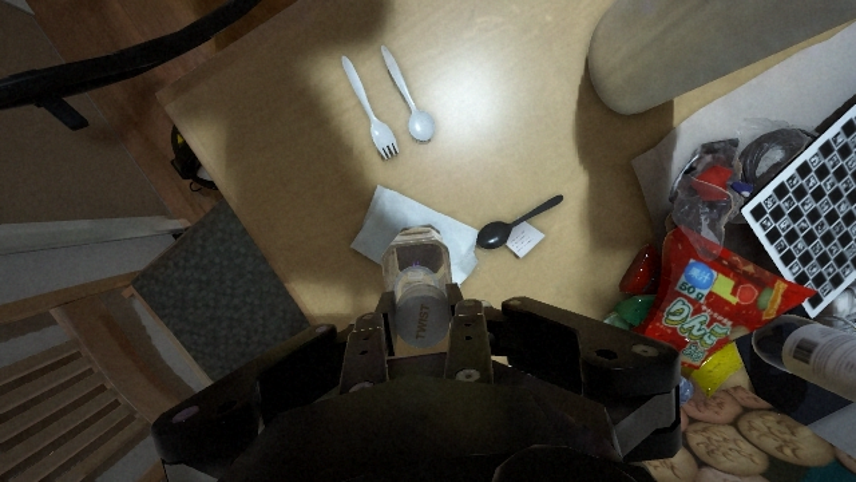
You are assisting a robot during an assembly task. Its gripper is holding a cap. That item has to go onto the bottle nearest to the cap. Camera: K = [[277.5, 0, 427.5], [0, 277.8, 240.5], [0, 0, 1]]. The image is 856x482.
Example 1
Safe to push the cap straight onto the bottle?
No. Swing the cap's tail end 4° away from the camera, pivoting on its leading end. Shift the cap 5.1 mm left and 1.7 mm toward the camera. Then slide it straight on.
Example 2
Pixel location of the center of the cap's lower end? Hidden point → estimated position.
(423, 309)
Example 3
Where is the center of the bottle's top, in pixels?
(415, 296)
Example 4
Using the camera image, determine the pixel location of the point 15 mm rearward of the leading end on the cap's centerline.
(423, 318)
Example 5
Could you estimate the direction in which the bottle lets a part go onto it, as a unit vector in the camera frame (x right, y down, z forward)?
[-0.02, -0.14, 0.99]
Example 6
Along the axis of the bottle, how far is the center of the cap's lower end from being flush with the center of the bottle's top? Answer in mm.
Unclear from this far: roughly 13 to 33 mm. A closer look would settle it.
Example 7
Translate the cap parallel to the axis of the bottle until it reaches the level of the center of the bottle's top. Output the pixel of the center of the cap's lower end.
(423, 299)
